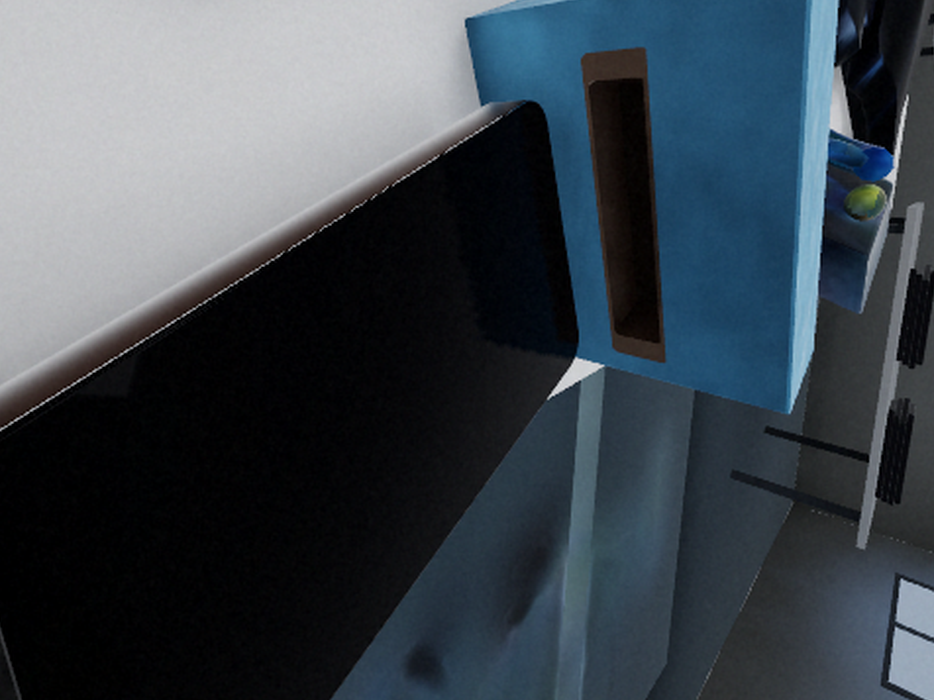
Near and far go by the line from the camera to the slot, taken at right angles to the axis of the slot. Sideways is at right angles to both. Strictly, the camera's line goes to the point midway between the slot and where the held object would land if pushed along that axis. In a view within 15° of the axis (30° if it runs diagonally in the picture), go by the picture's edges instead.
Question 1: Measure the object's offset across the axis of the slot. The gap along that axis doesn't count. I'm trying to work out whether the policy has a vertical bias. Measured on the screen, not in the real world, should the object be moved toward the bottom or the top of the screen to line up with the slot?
Bottom
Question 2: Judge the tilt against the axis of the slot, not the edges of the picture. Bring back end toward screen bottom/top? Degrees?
Toward screen top, 2°
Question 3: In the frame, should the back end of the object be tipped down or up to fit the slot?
up
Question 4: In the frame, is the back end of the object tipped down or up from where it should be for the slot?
down
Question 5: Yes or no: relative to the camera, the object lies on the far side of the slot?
Yes
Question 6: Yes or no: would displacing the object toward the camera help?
Yes
